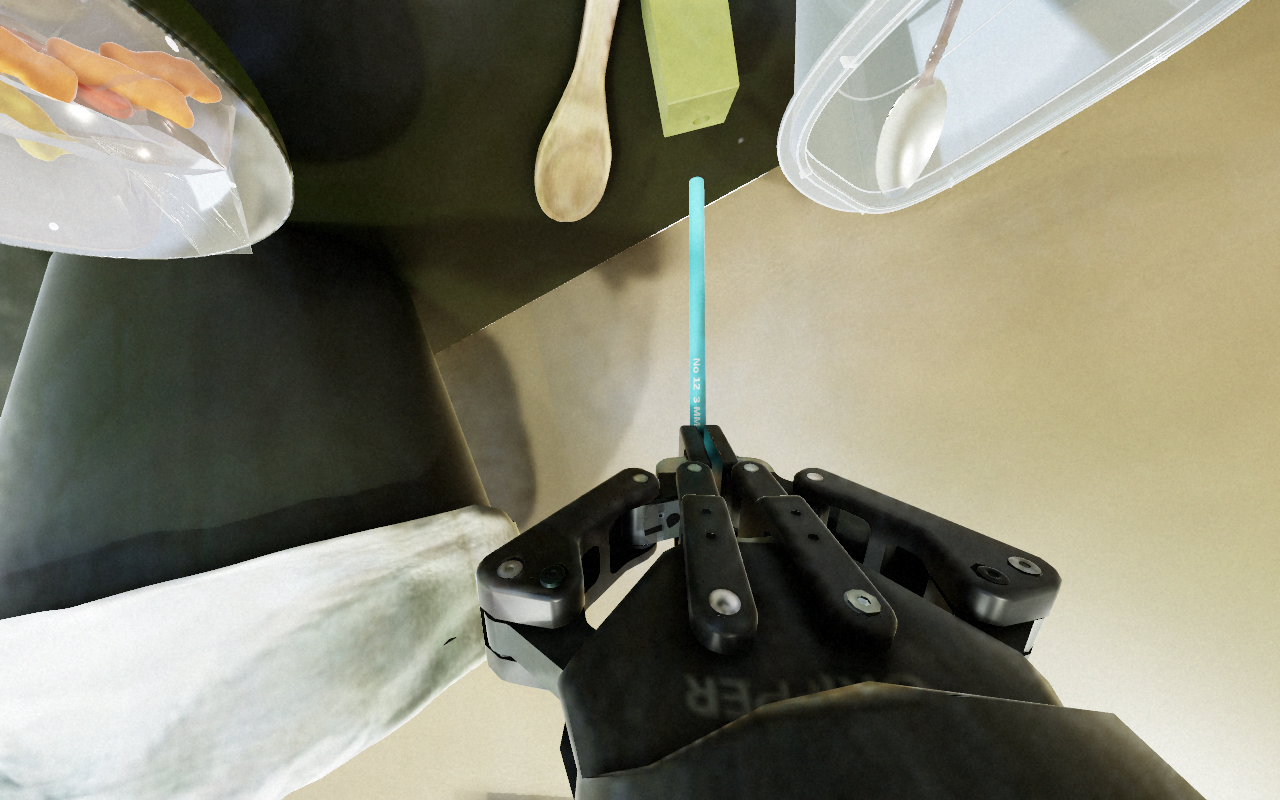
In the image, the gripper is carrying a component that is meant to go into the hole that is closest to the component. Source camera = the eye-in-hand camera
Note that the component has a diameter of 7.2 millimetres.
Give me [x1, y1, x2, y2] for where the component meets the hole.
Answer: [630, 90, 800, 260]
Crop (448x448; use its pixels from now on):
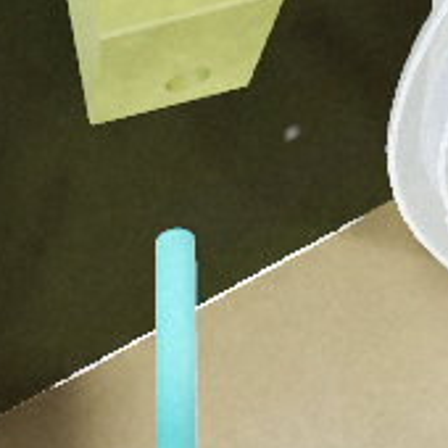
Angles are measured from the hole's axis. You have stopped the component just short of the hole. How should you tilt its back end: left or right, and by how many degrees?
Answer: Right, 8°
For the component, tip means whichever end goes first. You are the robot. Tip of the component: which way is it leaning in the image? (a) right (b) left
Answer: a
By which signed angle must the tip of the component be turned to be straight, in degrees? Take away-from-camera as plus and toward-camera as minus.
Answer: -22°
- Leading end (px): x=175, y=238
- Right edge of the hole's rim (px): x=210, y=72
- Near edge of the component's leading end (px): x=173, y=225
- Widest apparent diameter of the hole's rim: 47 px
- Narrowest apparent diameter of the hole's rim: 18 px
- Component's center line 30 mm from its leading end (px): x=176, y=394
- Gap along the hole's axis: 24.2 mm
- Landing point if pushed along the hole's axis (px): x=150, y=91
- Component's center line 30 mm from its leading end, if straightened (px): x=203, y=409
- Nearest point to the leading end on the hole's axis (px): x=211, y=228
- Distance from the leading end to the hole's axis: 6.7 mm
